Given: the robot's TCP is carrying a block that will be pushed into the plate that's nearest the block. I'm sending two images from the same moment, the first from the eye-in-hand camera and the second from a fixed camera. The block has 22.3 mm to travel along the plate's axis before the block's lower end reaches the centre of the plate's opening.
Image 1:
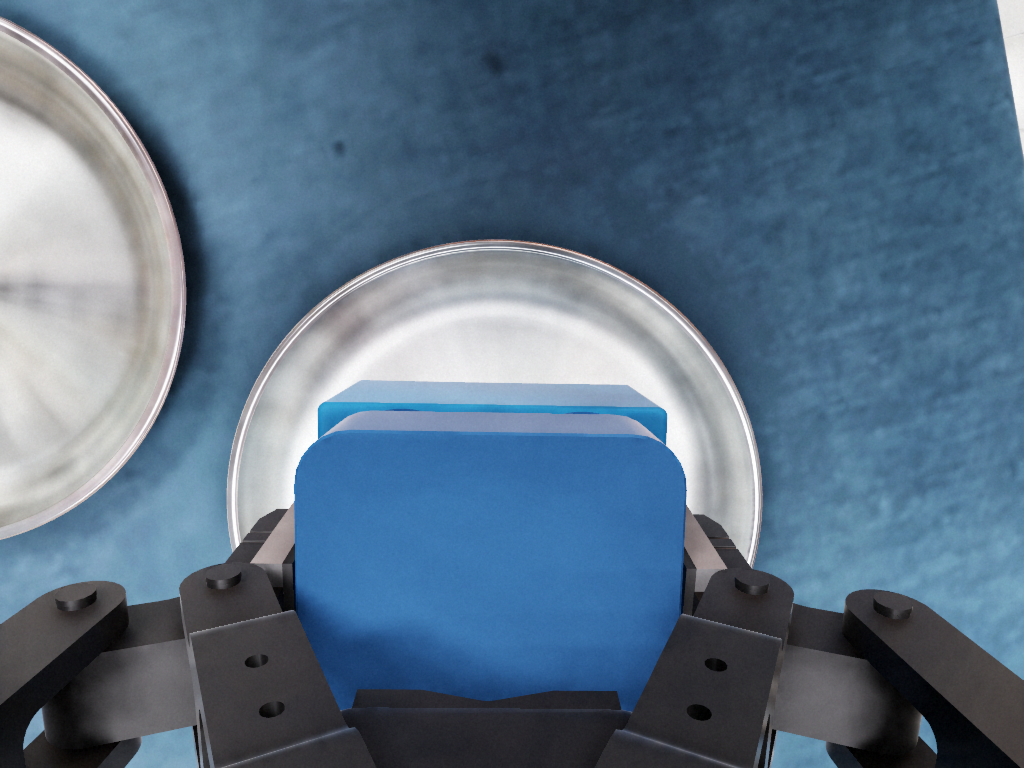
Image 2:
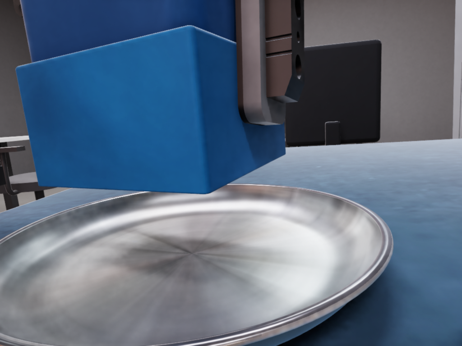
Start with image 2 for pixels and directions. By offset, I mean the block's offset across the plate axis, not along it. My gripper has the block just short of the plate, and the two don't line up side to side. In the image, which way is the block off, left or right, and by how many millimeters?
Left, 2.6 mm
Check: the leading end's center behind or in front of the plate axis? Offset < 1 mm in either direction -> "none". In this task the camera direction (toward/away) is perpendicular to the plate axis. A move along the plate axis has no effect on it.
In front
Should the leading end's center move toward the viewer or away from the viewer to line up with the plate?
Away
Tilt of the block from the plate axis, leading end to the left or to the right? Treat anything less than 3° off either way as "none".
none
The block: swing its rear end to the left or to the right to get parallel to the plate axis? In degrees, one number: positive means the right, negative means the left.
0.7
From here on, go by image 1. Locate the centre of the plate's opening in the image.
(496, 512)
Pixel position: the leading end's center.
(492, 516)
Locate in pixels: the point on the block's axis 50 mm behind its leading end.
(489, 607)
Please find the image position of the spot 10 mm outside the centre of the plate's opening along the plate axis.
(496, 524)
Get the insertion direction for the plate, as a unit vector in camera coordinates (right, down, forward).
[-0.01, -0.13, 0.99]
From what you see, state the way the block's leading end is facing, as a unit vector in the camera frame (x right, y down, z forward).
[-0.02, -0.12, 0.99]
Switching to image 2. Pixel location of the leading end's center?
(176, 168)
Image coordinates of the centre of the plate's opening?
(189, 222)
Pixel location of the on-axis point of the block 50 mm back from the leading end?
(159, 17)
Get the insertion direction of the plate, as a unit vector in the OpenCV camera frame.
[0.07, 0.98, 0.18]
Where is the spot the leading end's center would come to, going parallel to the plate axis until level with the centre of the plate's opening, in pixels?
(182, 227)
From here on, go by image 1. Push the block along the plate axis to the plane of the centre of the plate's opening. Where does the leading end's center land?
(493, 490)
